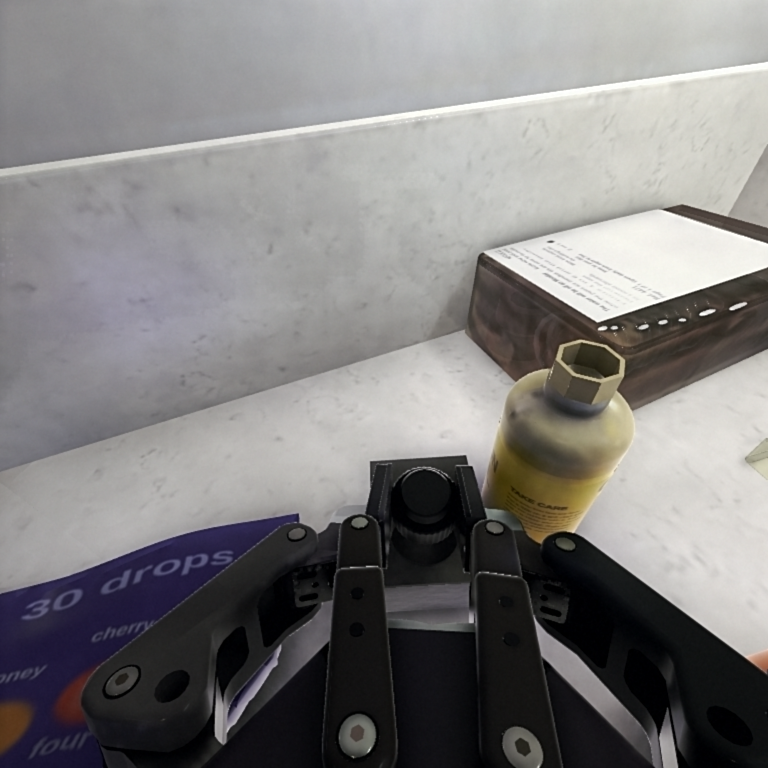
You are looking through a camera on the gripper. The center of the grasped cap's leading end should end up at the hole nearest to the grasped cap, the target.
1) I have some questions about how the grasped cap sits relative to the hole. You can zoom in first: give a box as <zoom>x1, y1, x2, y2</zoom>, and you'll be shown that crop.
<zoom>330, 440, 490, 600</zoom>
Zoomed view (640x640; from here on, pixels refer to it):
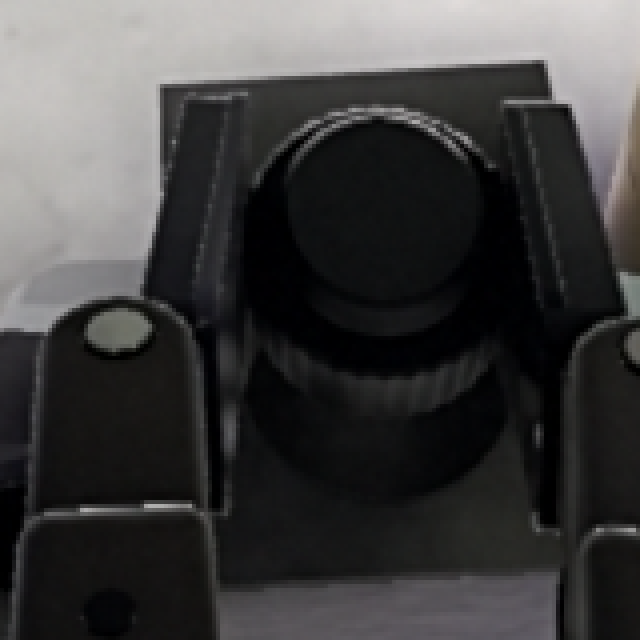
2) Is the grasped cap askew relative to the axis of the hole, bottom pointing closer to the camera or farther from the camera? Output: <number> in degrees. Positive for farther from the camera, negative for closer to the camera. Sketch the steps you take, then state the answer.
If it were straight, the grasped cap would be seen about 28° from end-on
It's seen about 19° from end-on
Its back end leans 28 - 19 = 9° closer to the camera, so its bottom points farther from the camera
Answer: 9
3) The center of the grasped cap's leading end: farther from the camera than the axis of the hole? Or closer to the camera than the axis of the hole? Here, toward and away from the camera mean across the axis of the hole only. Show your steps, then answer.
Bottom at [377, 282], hole at [376, 358]
Gap along the axis ≈ 12.9 mm
Pushed straight in, it lands at [374, 340]
Its miss has a component of 18.0 px farther from the camera
Scale that way ≈ 8.87 px/mm
Offset = 18.0 / 8.87 = 2.0 mm
Answer: farther
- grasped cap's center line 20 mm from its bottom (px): [380, 207]
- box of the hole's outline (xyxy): [240, 234, 516, 499]
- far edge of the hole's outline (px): [382, 233]
